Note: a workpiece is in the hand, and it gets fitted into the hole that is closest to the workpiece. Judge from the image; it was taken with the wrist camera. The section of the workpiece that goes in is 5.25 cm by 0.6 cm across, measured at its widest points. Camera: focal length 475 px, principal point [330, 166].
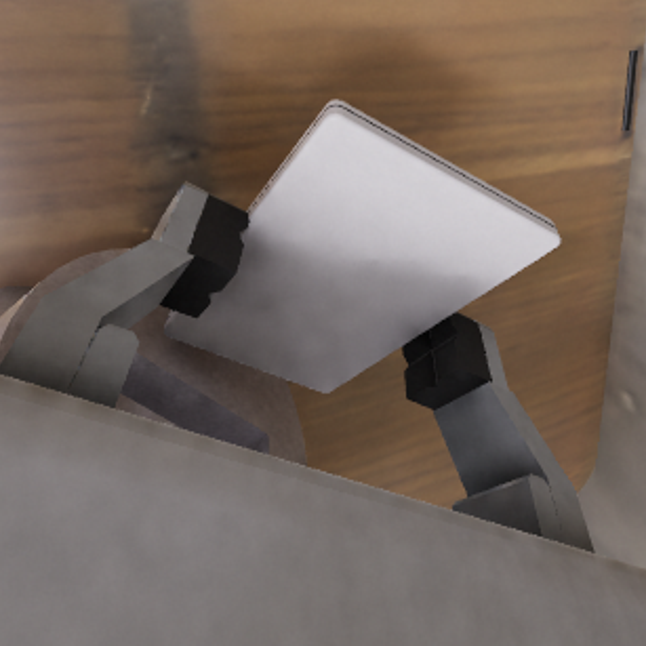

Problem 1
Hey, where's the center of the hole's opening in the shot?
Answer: [187, 406]
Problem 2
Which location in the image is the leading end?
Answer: [248, 357]
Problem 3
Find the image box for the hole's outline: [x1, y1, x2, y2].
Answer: [78, 328, 269, 476]
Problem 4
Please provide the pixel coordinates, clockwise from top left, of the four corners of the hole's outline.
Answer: [97, 328], [269, 434], [267, 476], [78, 369]
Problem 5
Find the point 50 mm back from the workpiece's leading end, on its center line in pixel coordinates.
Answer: [355, 264]
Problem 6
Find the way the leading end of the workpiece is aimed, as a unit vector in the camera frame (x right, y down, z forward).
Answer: [-0.57, 0.63, 0.53]
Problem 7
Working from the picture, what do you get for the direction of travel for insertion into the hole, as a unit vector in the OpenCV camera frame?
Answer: [-0.77, 0.59, 0.25]
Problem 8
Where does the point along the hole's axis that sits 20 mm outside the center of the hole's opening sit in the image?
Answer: [246, 367]
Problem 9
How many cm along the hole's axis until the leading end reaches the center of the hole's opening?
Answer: 0.9 cm
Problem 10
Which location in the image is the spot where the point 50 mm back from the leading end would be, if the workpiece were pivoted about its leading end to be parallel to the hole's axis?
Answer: [391, 260]
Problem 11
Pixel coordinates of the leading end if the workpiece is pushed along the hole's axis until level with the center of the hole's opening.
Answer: [225, 373]
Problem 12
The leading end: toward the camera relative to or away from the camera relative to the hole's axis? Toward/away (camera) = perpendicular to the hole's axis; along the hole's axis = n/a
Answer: away
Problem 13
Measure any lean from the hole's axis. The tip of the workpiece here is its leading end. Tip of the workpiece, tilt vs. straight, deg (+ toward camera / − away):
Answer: -20°
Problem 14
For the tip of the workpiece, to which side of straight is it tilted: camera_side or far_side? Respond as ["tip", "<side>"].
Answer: ["tip", "far_side"]
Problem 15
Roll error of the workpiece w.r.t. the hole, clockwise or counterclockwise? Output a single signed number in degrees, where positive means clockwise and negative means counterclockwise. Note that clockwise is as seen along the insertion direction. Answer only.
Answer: -2
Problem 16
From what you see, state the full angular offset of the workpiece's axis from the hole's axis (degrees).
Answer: 20°
